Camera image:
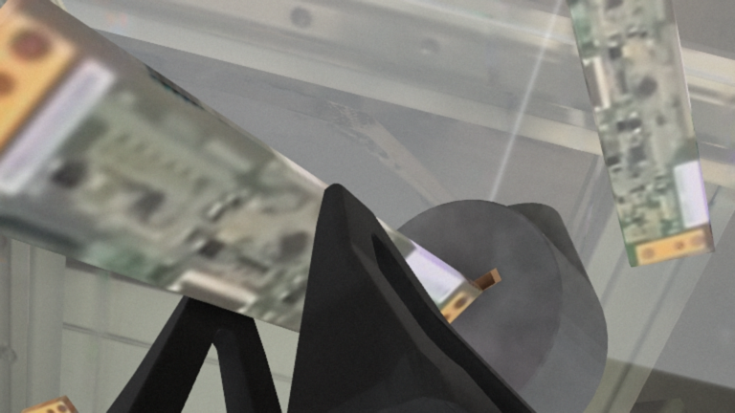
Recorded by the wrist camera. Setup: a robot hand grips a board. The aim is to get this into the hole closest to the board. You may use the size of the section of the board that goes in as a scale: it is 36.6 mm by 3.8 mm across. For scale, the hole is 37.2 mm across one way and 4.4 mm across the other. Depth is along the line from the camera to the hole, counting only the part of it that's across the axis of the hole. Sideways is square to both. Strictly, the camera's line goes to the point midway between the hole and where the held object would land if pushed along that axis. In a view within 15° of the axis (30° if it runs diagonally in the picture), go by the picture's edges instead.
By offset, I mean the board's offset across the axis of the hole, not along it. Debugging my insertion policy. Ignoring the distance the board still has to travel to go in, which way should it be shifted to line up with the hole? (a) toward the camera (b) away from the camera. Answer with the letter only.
b

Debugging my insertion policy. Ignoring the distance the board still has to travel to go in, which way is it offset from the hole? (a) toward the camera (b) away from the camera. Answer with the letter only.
a

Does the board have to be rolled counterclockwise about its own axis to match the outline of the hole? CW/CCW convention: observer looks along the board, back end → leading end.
No

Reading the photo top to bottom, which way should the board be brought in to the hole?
Toward the top

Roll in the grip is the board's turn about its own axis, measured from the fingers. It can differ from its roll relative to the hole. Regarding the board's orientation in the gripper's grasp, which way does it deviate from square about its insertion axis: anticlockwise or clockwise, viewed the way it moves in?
Anticlockwise

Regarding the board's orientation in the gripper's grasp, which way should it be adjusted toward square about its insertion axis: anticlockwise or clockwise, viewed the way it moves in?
Clockwise

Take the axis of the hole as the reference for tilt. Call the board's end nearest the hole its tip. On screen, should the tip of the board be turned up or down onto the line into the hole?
down

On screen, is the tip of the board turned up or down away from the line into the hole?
up

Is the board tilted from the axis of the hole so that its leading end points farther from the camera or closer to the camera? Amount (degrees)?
4° farther

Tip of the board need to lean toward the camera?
Yes
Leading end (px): (440, 325)
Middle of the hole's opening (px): (445, 305)
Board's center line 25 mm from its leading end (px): (402, 307)
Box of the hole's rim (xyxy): [399, 272, 495, 338]
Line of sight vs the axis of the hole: 34°
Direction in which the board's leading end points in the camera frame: [0.54, 0.36, 0.76]
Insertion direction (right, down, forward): [0.56, 0.43, 0.71]
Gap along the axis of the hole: 2 mm
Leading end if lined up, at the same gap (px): (443, 304)
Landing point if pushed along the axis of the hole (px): (442, 327)
